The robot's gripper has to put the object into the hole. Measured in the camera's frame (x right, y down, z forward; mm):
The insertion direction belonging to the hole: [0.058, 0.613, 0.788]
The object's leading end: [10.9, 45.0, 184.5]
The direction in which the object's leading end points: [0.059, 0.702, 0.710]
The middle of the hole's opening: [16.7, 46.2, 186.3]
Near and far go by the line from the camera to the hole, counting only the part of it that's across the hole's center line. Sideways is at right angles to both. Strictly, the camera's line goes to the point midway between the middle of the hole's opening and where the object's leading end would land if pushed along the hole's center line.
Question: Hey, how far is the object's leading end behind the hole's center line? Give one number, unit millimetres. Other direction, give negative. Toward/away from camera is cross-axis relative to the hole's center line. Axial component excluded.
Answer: -0.4

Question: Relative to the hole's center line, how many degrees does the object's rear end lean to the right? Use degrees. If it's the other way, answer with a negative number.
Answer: -0.4

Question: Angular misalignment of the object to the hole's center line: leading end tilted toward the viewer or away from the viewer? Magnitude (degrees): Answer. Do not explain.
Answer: toward, 6.8 deg

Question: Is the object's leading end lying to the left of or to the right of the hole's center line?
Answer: left
